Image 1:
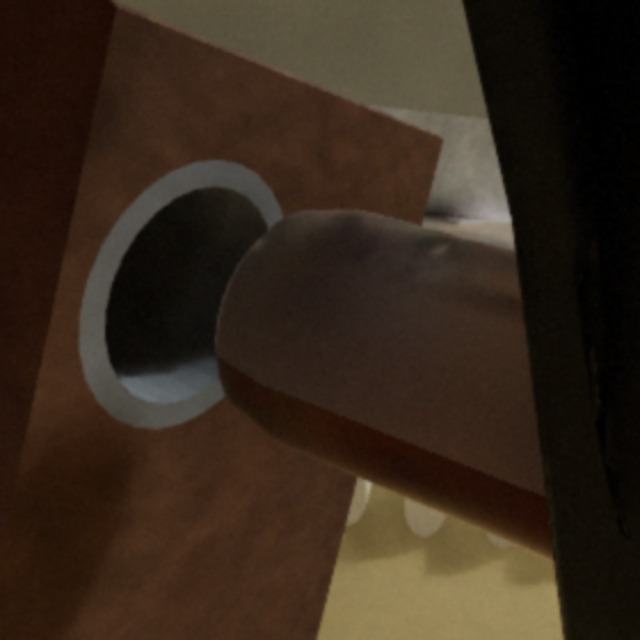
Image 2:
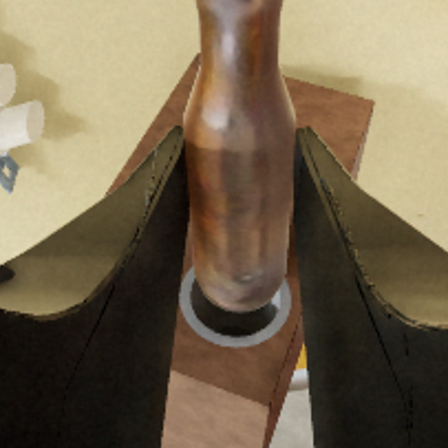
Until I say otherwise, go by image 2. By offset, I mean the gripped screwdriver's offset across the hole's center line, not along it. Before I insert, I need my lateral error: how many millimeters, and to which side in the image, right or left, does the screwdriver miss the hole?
0.7 mm, right
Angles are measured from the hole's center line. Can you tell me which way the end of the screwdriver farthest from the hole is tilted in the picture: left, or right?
Left
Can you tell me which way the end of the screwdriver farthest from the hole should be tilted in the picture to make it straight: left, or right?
Right
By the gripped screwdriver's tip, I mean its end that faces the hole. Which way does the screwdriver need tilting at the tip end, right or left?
Left
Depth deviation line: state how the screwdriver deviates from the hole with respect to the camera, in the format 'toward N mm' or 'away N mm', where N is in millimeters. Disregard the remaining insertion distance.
toward 2.1 mm
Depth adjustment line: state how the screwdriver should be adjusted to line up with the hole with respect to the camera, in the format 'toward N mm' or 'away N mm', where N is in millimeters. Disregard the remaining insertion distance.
away 2.1 mm
